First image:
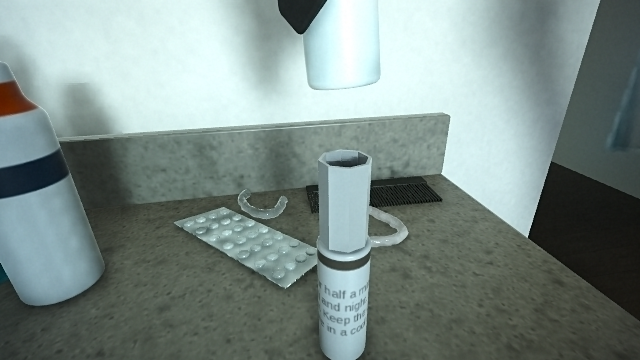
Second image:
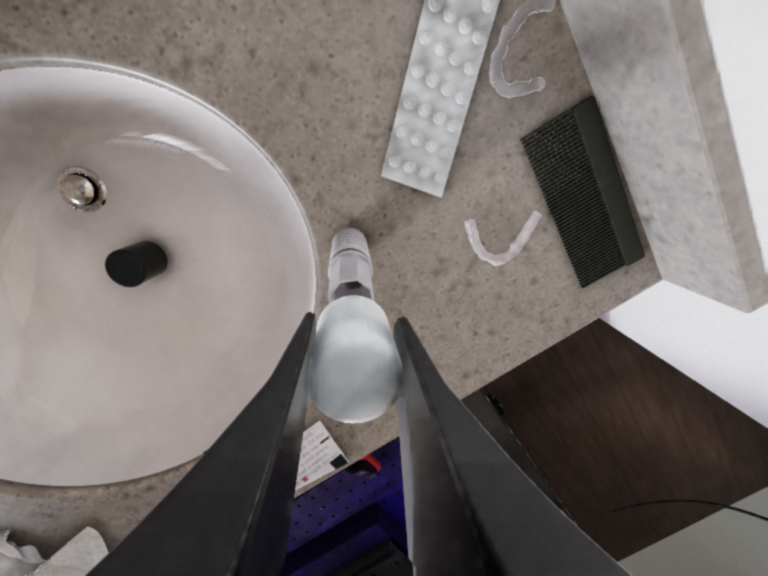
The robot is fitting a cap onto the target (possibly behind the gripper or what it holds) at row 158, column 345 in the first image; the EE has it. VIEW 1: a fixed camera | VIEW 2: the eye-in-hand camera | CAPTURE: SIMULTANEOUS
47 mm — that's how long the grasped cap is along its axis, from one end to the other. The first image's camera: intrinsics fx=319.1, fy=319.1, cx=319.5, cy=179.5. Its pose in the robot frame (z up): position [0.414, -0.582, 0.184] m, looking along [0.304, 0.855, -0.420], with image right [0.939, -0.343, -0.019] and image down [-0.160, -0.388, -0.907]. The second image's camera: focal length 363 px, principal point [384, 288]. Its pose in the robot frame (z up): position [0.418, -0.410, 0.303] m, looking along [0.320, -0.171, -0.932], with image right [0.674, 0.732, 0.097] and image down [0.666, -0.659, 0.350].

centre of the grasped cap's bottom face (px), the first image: [344, 85]
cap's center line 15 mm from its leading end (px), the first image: [341, 46]
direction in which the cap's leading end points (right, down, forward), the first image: [0.11, 0.92, 0.38]
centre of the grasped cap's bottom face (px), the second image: [353, 327]
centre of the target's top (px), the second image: [351, 300]
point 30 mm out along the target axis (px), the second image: [352, 327]
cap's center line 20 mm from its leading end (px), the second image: [354, 346]
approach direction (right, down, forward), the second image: [-0.10, -0.35, 0.93]
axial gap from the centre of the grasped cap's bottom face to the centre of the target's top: 32 mm
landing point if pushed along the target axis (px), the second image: [352, 298]
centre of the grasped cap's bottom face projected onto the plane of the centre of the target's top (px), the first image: [343, 157]

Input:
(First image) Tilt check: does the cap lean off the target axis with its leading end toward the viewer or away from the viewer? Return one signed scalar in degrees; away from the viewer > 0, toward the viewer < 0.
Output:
-2

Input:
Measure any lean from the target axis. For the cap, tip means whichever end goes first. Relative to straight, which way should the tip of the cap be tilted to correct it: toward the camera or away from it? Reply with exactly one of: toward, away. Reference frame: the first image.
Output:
away

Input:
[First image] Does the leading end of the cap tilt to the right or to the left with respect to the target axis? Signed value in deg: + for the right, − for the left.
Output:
5

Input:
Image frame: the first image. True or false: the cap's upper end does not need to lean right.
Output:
false

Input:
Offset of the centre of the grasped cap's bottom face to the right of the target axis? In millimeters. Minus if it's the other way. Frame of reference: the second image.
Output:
0
